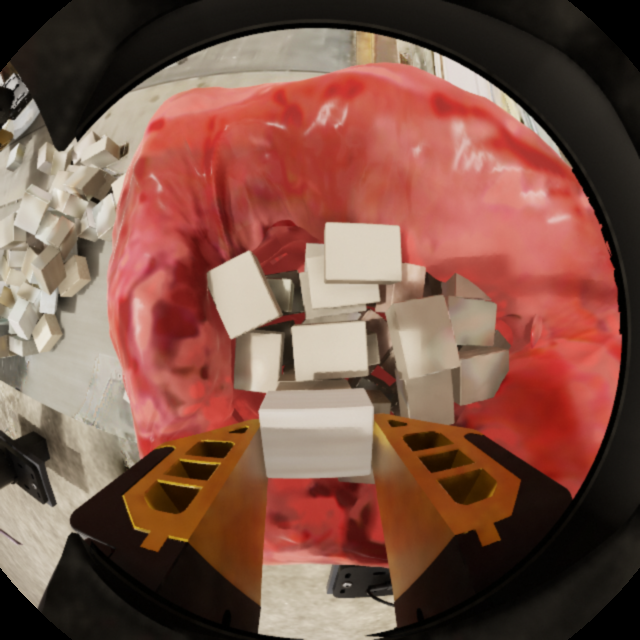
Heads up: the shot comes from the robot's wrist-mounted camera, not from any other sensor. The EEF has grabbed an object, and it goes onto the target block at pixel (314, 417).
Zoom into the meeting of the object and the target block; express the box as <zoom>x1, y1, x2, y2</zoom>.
<zoom>210, 350, 390, 530</zoom>
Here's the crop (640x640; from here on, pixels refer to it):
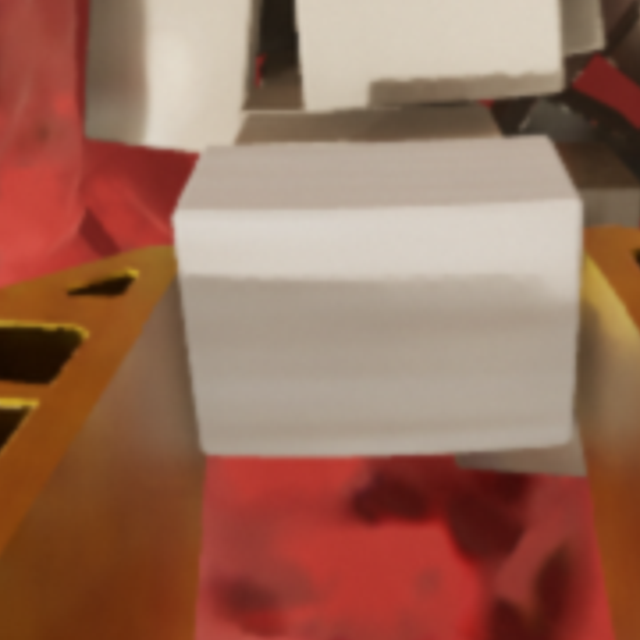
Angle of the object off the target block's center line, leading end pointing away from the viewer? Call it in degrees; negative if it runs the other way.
-4.2
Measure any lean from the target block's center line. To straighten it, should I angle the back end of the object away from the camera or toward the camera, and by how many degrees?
Toward the camera, 4.2 degrees
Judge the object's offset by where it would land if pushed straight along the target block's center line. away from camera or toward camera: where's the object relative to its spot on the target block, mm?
toward camera, 7.5 mm
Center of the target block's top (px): x=371, y=239
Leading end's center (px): x=380, y=258
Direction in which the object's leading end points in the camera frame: [-0.02, -0.10, 0.99]
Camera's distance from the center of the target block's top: 13.2 cm
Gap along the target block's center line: 24.7 mm
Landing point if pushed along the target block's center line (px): x=376, y=185
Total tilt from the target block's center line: 4.3°
